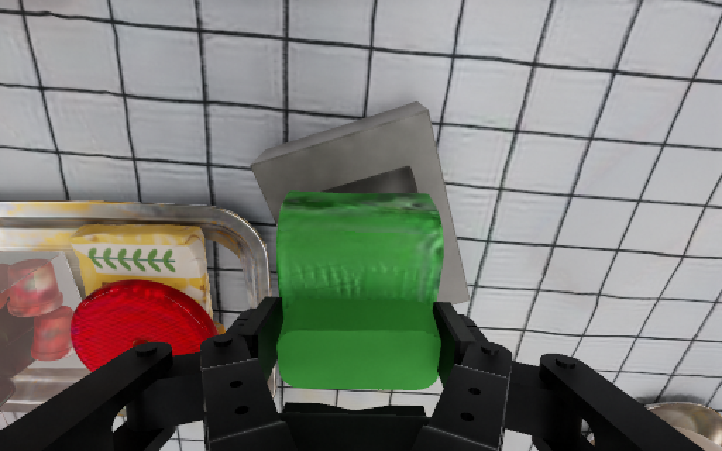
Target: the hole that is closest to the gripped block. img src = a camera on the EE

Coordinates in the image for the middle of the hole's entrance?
(368, 235)
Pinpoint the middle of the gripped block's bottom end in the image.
(357, 253)
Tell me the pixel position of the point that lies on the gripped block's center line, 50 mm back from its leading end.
(355, 318)
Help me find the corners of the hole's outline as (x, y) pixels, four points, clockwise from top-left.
(292, 199), (411, 164), (437, 267), (331, 294)
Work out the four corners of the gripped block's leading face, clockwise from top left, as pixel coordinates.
(287, 189), (429, 192), (417, 308), (294, 306)
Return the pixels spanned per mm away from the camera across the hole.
1.5
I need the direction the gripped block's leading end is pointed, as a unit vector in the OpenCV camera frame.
[0.00, -0.40, 0.92]
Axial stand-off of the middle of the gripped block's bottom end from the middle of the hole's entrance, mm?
35 mm
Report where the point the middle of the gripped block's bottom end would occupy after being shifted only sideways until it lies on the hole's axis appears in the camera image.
(370, 265)
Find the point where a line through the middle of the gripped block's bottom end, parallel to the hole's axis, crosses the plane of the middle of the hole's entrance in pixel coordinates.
(357, 224)
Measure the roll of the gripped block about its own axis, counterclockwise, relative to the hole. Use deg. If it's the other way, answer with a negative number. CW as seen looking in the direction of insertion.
-18
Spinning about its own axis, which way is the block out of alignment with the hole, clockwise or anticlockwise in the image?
It's out clockwise.
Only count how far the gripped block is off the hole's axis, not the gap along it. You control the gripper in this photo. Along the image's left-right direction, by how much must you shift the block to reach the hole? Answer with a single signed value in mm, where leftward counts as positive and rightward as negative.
-6 mm
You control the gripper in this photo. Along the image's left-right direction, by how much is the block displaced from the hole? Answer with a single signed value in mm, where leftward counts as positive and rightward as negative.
+6 mm
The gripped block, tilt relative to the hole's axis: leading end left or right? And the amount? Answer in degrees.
Right, 1 degree
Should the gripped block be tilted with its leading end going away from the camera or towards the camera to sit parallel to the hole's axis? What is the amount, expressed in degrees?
Towards, 1 degree
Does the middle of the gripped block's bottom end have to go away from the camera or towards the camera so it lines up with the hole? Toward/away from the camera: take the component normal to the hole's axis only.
Away
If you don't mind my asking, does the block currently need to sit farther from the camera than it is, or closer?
farther
